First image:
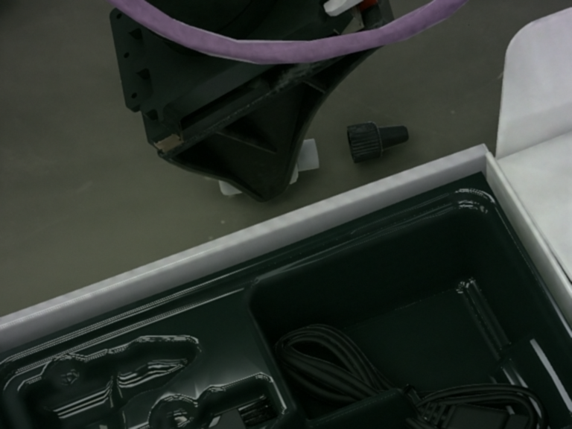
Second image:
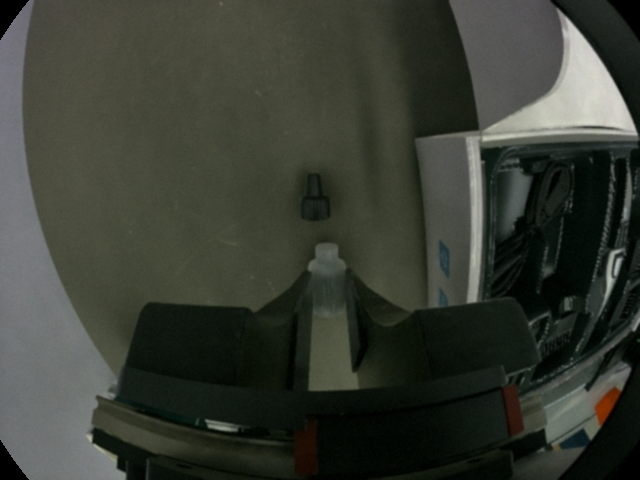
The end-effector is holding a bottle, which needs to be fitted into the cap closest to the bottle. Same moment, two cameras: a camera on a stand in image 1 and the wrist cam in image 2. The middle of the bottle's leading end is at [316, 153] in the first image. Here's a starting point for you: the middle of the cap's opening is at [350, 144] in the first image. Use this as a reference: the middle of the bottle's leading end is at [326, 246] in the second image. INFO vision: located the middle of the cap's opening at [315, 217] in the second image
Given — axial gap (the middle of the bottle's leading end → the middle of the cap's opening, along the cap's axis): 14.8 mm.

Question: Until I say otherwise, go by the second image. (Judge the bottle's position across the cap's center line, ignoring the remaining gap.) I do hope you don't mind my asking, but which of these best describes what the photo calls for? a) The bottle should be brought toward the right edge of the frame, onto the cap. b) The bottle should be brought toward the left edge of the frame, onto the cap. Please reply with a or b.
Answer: b

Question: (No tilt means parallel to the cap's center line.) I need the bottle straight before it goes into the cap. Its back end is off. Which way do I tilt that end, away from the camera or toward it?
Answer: Away from the camera.

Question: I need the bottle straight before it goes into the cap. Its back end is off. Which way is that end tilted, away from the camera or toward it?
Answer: Toward the camera.

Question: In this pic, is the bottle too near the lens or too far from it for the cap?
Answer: Too near

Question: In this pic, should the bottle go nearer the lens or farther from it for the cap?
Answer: Farther
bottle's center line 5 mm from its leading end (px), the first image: [303, 155]
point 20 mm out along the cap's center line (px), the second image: [317, 251]
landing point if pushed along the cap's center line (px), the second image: [325, 220]
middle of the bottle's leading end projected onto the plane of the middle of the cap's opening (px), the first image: [352, 145]
